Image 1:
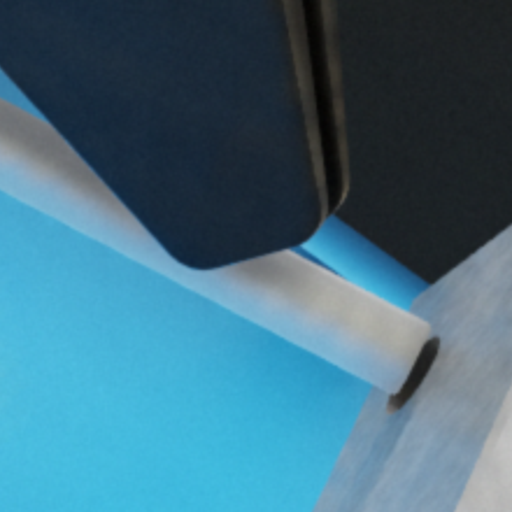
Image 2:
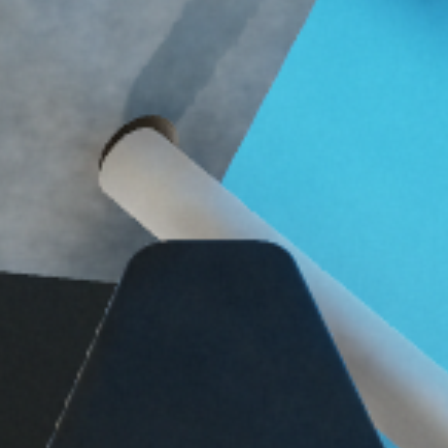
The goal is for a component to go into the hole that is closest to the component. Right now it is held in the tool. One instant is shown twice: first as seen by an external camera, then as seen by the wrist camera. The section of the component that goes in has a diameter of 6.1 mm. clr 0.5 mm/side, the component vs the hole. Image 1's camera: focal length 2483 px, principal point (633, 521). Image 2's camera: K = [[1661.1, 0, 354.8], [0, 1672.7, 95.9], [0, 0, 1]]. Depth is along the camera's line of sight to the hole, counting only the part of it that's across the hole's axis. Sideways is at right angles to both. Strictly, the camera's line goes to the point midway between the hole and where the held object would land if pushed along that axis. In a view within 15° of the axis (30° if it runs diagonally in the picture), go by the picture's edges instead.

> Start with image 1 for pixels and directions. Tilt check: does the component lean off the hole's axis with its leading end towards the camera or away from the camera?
towards
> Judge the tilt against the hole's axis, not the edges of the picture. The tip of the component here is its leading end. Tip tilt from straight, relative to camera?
13.0° toward the camera.
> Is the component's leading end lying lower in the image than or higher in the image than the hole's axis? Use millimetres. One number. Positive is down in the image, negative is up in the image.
-1.0
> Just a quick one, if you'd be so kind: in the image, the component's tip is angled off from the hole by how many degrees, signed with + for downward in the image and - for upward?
-5.0°
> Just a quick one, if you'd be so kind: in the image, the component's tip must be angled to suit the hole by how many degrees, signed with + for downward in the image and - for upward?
+5.0°
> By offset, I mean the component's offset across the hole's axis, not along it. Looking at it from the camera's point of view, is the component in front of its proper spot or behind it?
front
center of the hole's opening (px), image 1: (413, 375)
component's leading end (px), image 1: (415, 361)
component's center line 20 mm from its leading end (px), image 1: (174, 234)
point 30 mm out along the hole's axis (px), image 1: (67, 153)
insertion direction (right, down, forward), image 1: [0.79, 0.51, 0.33]
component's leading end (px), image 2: (126, 157)
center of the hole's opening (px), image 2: (139, 154)
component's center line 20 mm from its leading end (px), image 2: (311, 316)
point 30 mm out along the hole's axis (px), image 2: (373, 388)
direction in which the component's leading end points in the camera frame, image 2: [-0.72, -0.55, 0.43]
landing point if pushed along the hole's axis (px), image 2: (121, 152)
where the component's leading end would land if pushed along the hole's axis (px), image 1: (424, 367)
